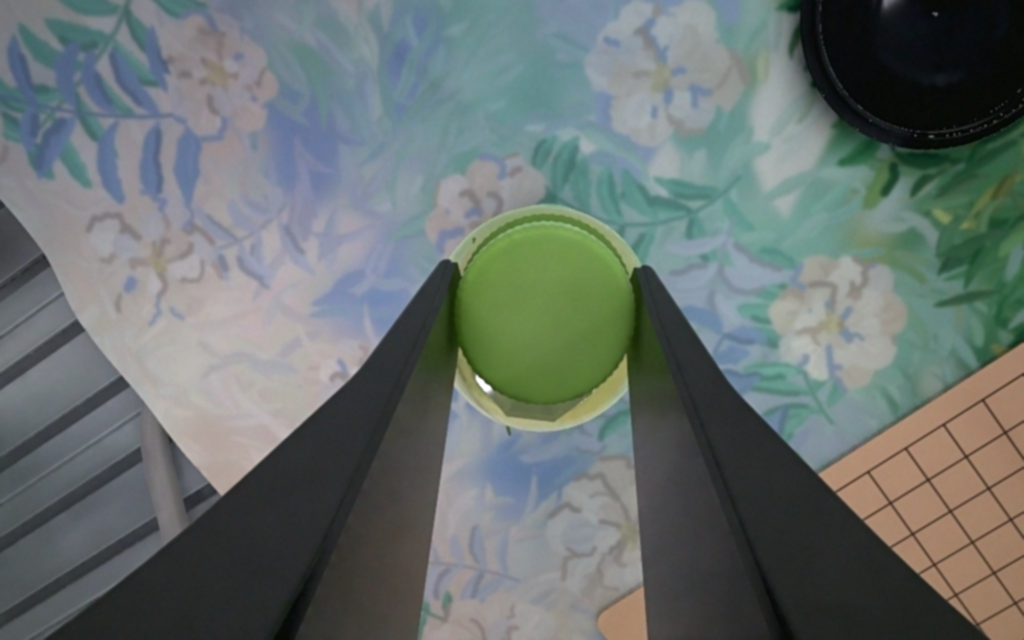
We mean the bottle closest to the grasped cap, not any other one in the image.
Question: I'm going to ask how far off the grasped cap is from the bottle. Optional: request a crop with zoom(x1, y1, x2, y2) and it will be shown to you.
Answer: zoom(210, 0, 700, 490)
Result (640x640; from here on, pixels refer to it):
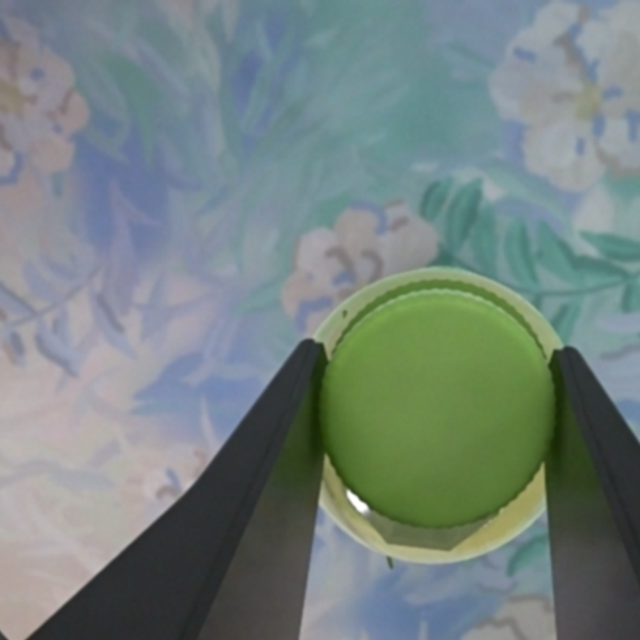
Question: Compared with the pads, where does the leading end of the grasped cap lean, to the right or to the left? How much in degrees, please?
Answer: 0.0°
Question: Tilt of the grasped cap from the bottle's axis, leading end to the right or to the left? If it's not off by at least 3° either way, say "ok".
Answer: ok
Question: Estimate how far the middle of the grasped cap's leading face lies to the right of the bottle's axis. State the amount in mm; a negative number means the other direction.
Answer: 1.6
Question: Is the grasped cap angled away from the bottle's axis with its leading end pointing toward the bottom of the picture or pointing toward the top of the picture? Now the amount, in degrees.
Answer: 0.5° up
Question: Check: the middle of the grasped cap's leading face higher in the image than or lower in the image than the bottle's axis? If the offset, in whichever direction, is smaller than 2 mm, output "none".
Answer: Higher
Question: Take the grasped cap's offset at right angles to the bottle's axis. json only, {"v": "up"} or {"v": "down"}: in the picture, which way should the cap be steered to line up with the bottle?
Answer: {"v": "down"}
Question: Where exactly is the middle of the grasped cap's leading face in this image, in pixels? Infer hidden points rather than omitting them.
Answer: [437, 394]
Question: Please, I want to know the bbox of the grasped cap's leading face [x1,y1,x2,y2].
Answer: [325, 278, 550, 504]
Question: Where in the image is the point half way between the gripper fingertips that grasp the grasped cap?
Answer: [428, 357]
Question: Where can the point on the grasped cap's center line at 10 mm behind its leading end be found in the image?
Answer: [436, 405]
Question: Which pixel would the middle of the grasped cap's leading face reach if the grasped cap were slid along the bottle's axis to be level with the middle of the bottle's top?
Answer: [437, 383]
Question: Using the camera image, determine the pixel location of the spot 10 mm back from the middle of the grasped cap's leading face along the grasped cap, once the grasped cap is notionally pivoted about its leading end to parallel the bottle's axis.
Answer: [436, 404]
